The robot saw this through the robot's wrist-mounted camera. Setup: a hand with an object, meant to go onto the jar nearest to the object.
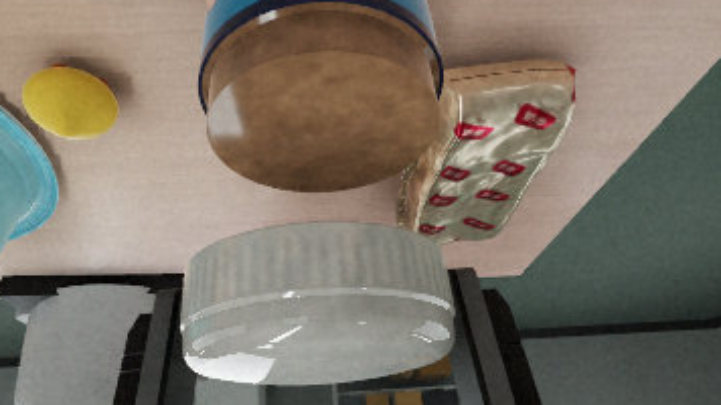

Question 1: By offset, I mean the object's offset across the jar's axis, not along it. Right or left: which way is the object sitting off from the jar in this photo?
left
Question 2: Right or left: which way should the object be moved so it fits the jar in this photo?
right
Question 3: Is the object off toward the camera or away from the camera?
away from the camera
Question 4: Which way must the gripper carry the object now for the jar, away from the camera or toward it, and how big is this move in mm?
Toward the camera, 21.8 mm.
